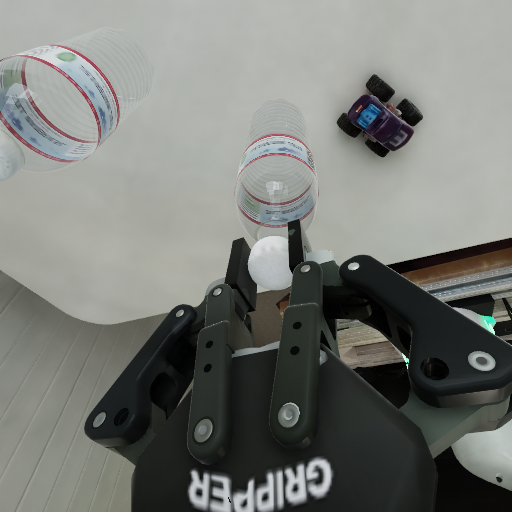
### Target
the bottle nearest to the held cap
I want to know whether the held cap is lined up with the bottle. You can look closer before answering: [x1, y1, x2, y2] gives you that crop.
[210, 200, 320, 310]
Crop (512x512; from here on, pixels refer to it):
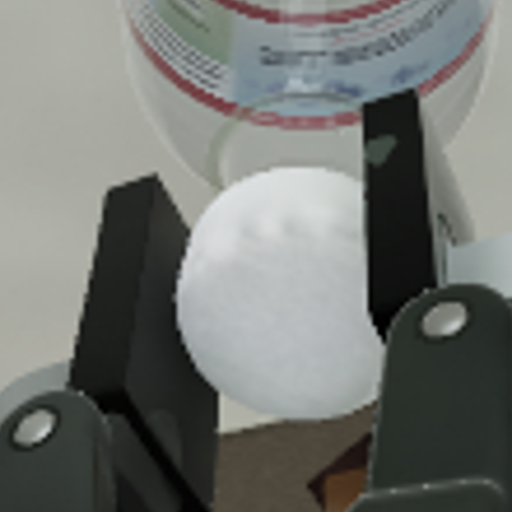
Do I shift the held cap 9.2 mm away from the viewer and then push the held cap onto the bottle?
No. Tilt the held cap's back end 4.9 deg to the right and 17.7 deg away from the viewer, pivoting on its leading end. Then make that move, and push it straight on.
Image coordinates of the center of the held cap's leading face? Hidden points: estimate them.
x=304, y=275
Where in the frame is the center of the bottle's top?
x=305, y=220
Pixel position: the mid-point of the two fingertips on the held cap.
x=295, y=206
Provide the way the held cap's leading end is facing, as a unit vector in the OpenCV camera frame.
[0.14, -0.46, 0.88]
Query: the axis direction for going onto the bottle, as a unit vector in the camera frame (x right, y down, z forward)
[0.05, -0.71, 0.71]
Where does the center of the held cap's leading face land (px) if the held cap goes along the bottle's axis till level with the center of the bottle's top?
x=304, y=168
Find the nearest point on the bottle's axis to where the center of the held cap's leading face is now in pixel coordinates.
x=305, y=327
